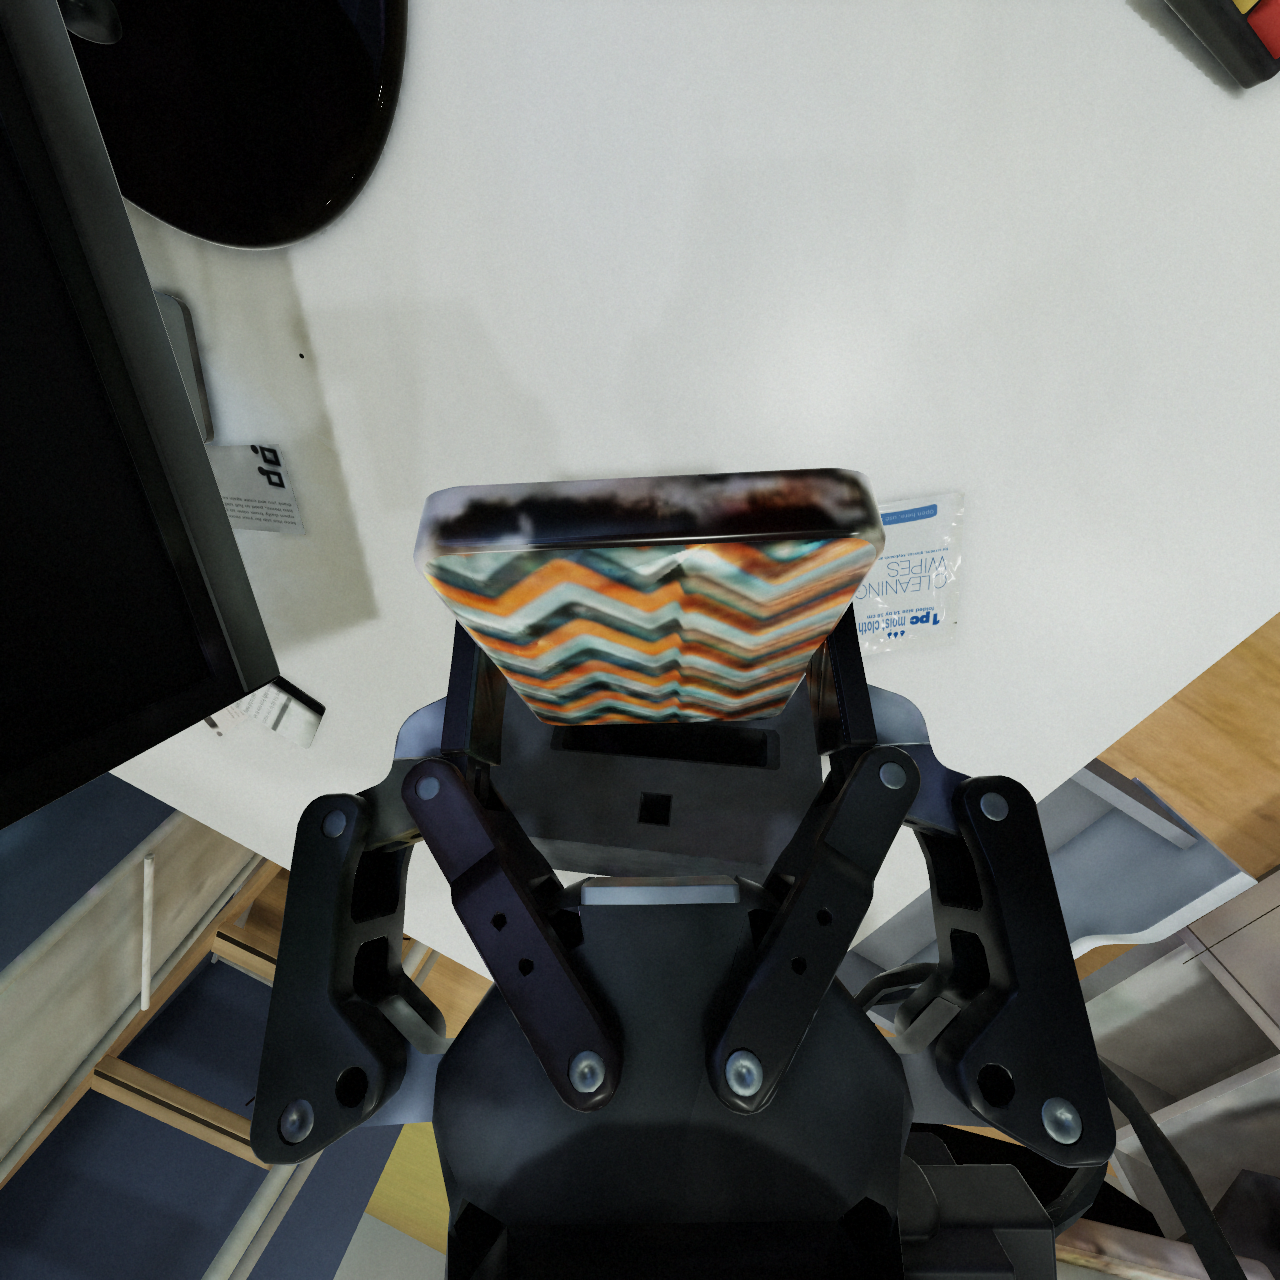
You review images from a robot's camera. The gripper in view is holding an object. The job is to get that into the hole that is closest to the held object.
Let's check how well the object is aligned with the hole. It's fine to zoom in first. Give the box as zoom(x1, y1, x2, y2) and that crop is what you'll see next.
zoom(310, 190, 1020, 900)
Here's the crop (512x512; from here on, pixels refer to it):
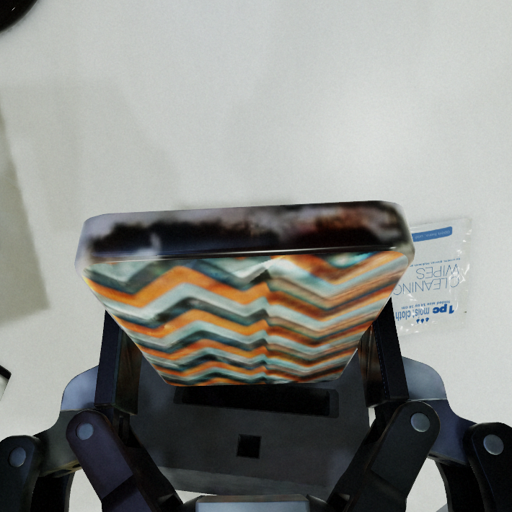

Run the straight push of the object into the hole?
No. Swing the object's rear end 12° to the far side, pivoting on its leading end. Roll it 7° clockwise, as seen from its rear end. Move the object 2.4 mm to the far side. Then slide it straight in.
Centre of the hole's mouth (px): x=254, y=396
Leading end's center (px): x=251, y=370
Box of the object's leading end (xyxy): [173, 354, 331, 387]
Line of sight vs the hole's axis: 26°
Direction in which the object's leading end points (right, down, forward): [0.06, 0.42, 0.90]
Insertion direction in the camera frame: [0.08, 0.60, 0.79]
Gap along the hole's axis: 32.7 mm
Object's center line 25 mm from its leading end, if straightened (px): x=248, y=341
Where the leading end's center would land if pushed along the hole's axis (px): x=254, y=400
